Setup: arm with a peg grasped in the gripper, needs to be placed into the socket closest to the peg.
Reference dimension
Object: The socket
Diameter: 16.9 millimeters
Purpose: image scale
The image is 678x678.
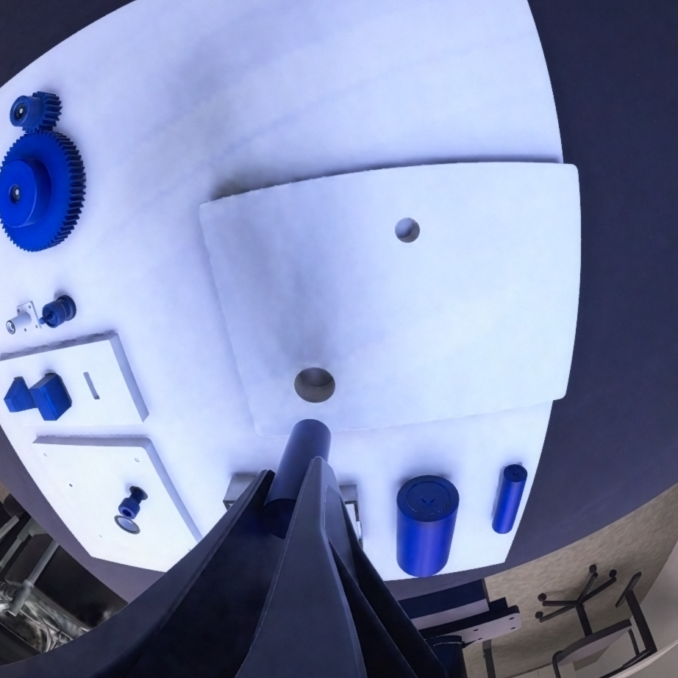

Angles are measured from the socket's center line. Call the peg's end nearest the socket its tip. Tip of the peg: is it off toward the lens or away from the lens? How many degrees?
Away from the lens, 9.4°

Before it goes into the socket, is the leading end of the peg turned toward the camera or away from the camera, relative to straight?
away

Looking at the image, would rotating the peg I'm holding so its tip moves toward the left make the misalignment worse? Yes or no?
No

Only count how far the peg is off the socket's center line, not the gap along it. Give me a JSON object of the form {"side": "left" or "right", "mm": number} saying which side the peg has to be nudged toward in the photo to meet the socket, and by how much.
{"side": "left", "mm": 2}

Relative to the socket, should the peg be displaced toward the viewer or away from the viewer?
Toward the viewer

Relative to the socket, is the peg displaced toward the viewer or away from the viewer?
Away from the viewer
